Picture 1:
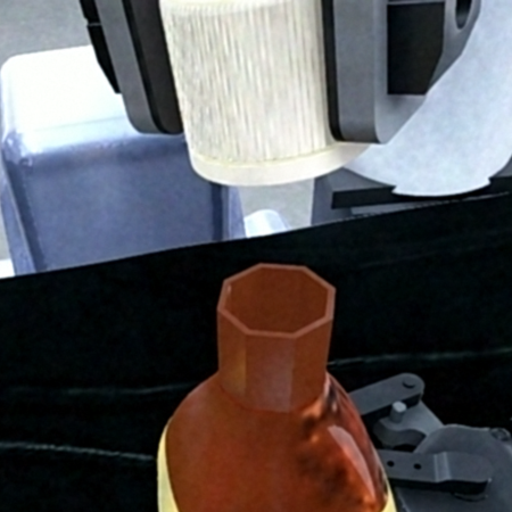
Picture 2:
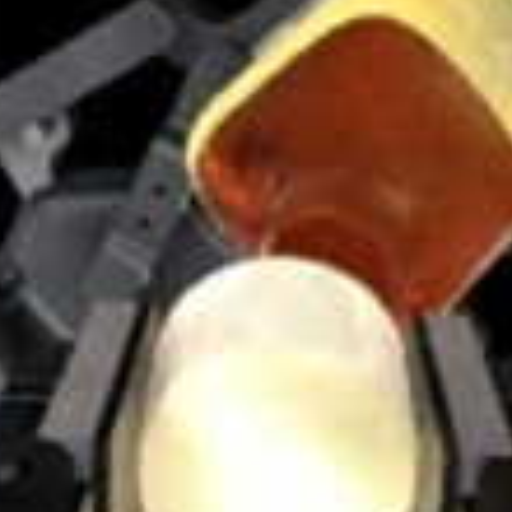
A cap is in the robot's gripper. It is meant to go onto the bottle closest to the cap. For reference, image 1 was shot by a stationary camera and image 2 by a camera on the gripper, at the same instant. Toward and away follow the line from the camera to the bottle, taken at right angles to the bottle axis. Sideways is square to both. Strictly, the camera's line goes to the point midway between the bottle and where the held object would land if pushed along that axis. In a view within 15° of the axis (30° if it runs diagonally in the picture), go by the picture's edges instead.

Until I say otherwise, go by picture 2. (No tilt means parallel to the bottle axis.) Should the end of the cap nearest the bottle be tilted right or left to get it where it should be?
right
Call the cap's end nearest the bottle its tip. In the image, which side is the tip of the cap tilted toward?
Left
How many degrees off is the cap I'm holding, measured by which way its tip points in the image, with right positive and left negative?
-9.3°
